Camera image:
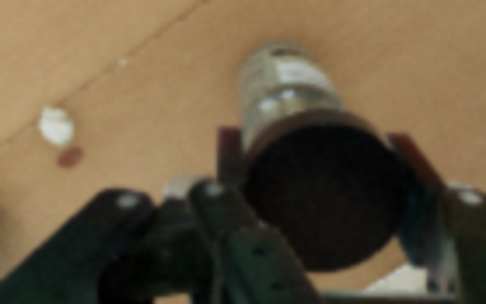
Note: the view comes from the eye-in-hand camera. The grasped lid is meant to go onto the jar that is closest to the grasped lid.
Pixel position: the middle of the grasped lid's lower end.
[317, 182]
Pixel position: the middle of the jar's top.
[302, 161]
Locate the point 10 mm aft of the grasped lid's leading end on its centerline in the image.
[324, 201]
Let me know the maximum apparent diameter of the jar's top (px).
112 px
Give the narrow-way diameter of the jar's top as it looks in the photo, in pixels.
101 px
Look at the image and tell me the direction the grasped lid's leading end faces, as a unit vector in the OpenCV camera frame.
[-0.01, -0.31, 0.95]
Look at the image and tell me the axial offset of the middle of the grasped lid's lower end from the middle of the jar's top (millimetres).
27 mm
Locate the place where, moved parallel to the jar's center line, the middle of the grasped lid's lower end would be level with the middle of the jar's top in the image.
[305, 143]
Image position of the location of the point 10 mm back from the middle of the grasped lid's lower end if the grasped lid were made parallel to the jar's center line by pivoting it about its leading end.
[323, 201]
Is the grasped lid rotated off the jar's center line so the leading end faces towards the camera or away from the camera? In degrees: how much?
0°
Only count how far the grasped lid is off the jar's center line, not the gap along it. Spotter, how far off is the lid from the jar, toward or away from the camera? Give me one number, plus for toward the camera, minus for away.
+6 mm
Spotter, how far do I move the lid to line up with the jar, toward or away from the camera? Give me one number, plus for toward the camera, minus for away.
-6 mm
